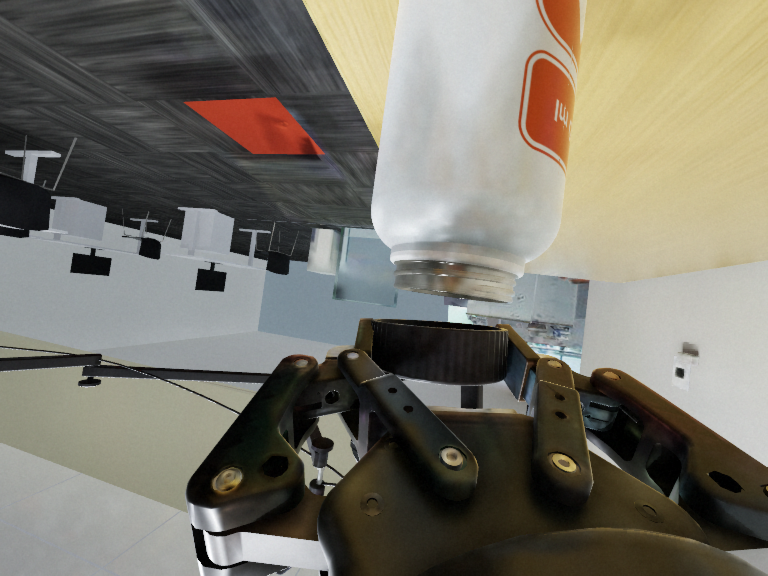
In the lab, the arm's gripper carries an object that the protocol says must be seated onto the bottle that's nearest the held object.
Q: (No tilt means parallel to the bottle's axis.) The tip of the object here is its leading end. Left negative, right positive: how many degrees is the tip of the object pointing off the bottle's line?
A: -4°
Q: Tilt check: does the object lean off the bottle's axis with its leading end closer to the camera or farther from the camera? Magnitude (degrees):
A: 1 degree farther
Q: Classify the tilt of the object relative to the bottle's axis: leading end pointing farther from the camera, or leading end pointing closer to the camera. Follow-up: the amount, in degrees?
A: 1 degree farther
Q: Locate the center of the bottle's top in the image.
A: (450, 295)
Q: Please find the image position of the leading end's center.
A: (437, 323)
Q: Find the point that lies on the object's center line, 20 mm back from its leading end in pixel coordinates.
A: (435, 363)
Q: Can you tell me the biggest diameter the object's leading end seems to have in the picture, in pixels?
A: 138
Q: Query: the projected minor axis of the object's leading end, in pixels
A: 7
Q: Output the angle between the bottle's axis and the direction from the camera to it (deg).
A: 88
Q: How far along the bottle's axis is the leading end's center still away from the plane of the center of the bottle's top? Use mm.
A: 15.1 mm
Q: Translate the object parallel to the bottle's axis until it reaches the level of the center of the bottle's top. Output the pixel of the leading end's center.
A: (441, 294)
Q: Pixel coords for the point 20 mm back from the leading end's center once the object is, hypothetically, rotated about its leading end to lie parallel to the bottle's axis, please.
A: (432, 362)
